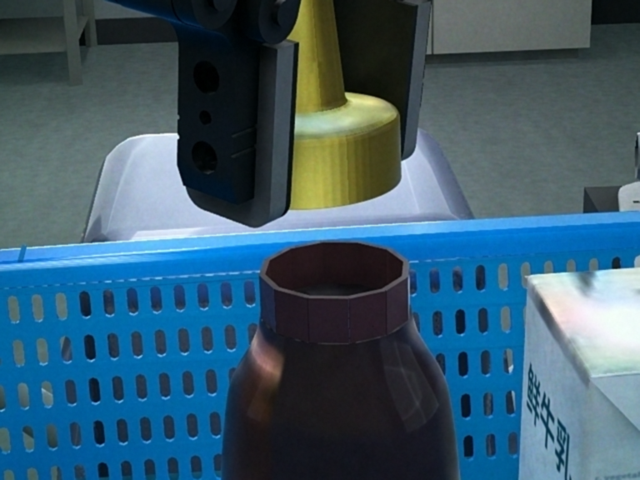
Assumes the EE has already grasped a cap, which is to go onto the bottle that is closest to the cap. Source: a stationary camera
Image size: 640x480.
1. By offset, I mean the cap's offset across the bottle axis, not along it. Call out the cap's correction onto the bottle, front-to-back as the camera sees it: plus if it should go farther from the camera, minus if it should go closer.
+8.0 mm

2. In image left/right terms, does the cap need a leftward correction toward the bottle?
No

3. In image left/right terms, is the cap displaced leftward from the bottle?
Yes

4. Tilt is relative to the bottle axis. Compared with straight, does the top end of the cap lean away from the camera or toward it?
away
